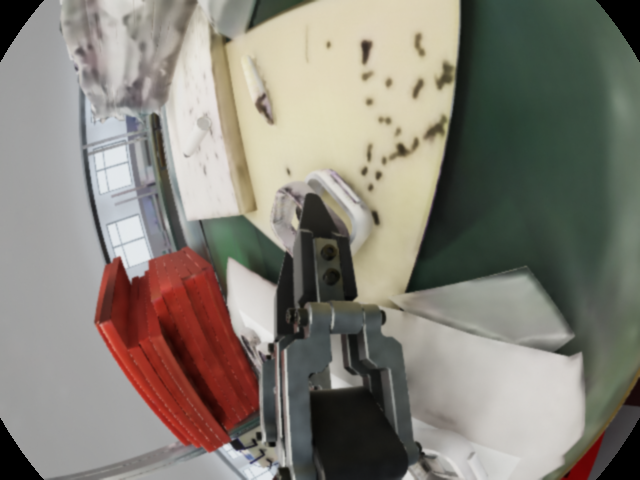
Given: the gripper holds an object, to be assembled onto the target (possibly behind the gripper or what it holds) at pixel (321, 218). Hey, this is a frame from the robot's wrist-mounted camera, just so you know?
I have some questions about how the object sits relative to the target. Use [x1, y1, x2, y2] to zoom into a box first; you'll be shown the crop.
[240, 110, 450, 320]
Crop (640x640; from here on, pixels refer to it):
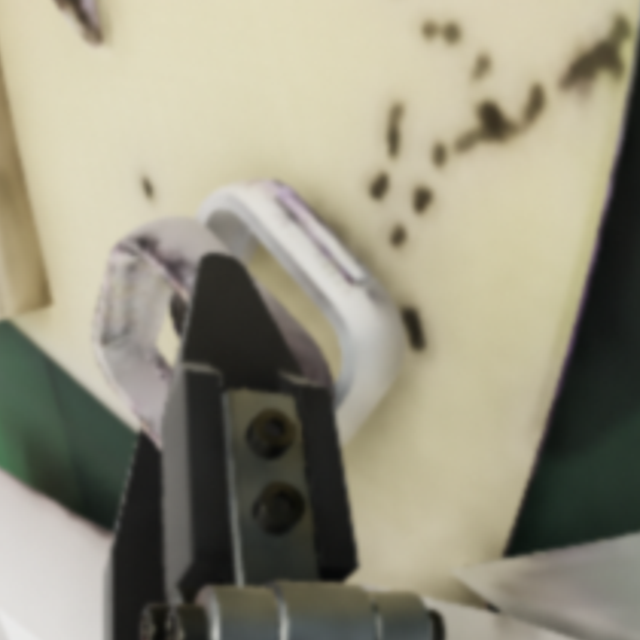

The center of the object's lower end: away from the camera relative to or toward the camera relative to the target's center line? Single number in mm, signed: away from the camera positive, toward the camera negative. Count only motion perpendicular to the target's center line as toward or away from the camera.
4

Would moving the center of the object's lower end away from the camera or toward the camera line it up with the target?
toward

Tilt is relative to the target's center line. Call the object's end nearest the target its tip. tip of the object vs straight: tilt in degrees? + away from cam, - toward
+2°

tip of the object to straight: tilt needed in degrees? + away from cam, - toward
-2°

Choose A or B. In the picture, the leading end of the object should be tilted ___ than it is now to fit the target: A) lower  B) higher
A

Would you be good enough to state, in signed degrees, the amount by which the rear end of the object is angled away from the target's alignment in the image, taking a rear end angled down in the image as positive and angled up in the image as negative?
+7°

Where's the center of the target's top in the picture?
(249, 331)

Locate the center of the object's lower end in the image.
(221, 355)

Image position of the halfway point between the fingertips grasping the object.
(187, 336)

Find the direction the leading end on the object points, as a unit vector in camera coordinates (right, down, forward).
[0.71, -0.41, 0.58]

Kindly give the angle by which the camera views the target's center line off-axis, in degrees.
53 deg

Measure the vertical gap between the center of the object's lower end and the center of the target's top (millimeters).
5 mm

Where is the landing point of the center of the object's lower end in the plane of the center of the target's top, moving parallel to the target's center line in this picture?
(241, 348)
